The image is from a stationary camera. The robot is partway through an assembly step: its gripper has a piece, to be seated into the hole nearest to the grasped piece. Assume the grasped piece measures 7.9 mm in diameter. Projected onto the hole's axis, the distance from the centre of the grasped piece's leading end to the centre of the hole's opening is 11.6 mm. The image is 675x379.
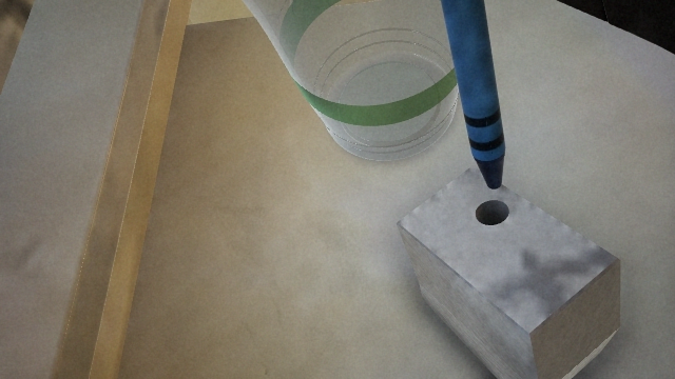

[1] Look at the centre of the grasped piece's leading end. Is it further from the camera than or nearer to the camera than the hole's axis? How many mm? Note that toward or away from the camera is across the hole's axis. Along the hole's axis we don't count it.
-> 1.6 mm nearer
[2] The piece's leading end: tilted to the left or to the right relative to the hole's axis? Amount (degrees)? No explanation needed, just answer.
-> 1 degree left
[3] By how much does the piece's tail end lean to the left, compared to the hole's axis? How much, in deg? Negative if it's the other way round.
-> -1
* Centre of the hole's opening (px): [492, 212]
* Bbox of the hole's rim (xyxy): [475, 200, 509, 225]
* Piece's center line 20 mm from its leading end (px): [484, 125]
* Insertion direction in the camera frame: [0.31, 0.68, 0.67]
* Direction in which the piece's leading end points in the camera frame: [0.30, 0.67, 0.68]
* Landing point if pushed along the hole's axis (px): [500, 215]
